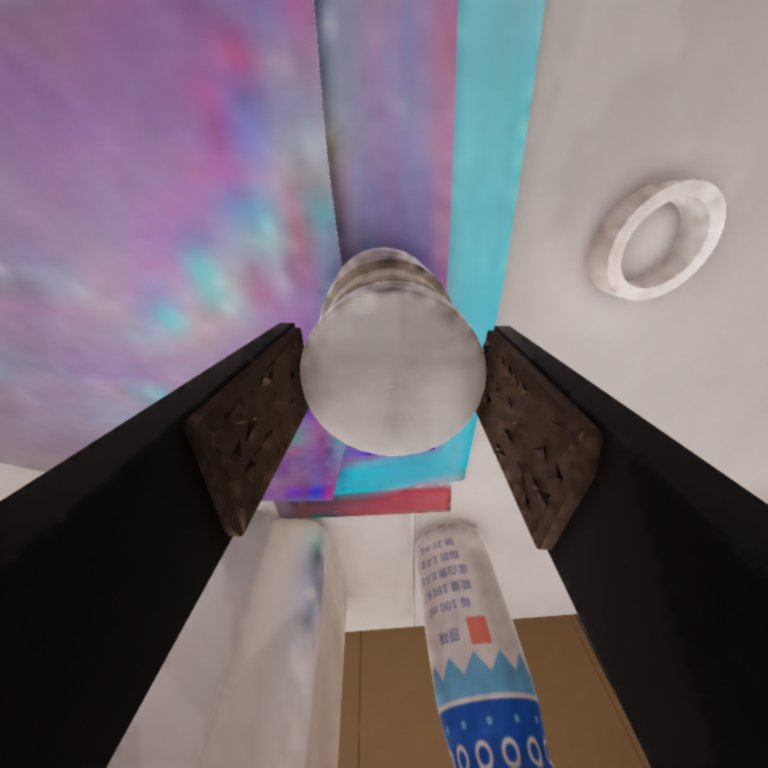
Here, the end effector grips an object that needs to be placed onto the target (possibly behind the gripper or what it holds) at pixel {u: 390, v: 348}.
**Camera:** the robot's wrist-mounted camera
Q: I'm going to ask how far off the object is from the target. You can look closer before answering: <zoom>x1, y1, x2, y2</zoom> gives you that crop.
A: <zoom>230, 190, 480, 440</zoom>
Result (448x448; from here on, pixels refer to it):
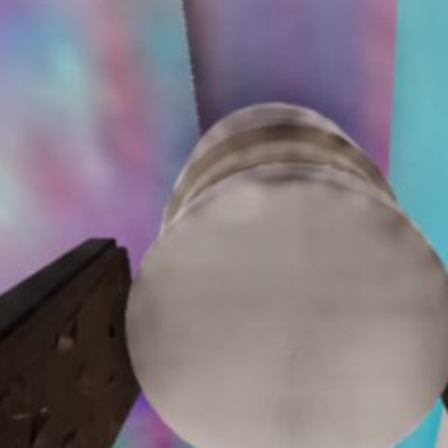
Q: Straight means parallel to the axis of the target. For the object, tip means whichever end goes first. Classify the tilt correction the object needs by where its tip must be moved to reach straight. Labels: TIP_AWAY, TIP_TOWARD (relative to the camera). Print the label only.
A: TIP_TOWARD
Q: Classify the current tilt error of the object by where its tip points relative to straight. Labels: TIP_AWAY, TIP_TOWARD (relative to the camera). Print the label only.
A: TIP_AWAY
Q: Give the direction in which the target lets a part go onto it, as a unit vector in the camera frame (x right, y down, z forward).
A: [-0.05, -0.53, 0.85]
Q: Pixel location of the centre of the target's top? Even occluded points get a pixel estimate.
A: [287, 283]
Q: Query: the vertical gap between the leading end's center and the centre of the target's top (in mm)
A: 6.7 mm
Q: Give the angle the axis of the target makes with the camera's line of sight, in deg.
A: 25°
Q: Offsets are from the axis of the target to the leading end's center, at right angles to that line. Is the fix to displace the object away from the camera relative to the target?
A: No
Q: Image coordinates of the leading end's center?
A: [291, 310]
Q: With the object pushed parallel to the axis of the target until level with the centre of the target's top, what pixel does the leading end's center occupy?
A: [288, 293]
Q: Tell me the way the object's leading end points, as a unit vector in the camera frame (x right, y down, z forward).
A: [0.04, -0.47, 0.88]
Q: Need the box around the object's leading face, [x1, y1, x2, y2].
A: [150, 161, 435, 424]
